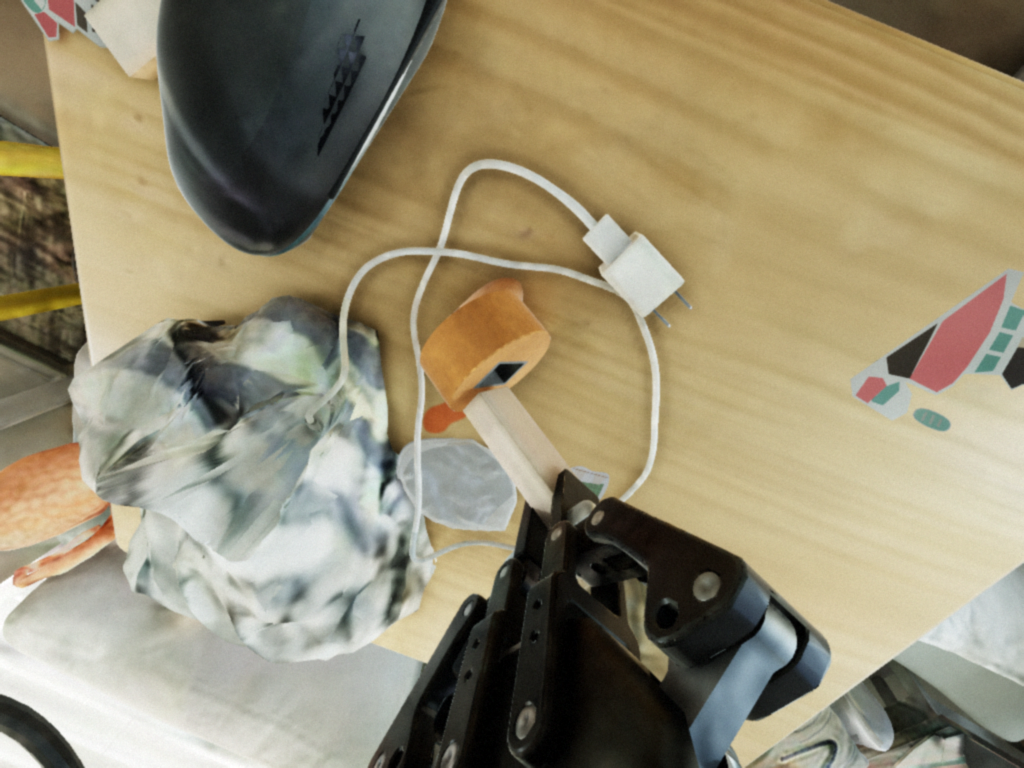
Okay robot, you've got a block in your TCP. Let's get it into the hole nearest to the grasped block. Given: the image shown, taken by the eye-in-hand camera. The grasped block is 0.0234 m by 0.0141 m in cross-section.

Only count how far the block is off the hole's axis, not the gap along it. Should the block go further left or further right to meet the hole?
right
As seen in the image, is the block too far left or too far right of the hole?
Too far left
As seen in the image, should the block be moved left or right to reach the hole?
Right
